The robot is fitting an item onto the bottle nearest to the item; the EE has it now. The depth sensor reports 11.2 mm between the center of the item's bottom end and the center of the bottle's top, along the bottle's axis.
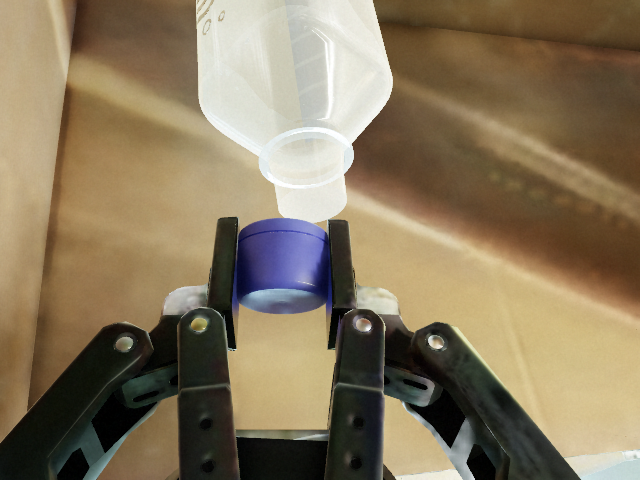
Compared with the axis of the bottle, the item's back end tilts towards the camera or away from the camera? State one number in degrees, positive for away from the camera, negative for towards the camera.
5
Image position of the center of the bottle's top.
(312, 205)
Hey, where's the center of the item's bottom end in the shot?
(283, 237)
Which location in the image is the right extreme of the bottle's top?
(347, 200)
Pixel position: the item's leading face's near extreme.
(279, 216)
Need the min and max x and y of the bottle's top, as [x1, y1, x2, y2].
[278, 185, 347, 222]
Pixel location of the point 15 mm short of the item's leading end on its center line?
(282, 281)
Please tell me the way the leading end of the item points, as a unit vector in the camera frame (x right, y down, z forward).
[-0.01, -0.91, 0.41]
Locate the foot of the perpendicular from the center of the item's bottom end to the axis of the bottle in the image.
(317, 234)
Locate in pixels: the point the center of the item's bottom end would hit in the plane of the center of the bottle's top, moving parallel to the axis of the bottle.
(280, 207)
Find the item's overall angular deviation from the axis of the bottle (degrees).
8
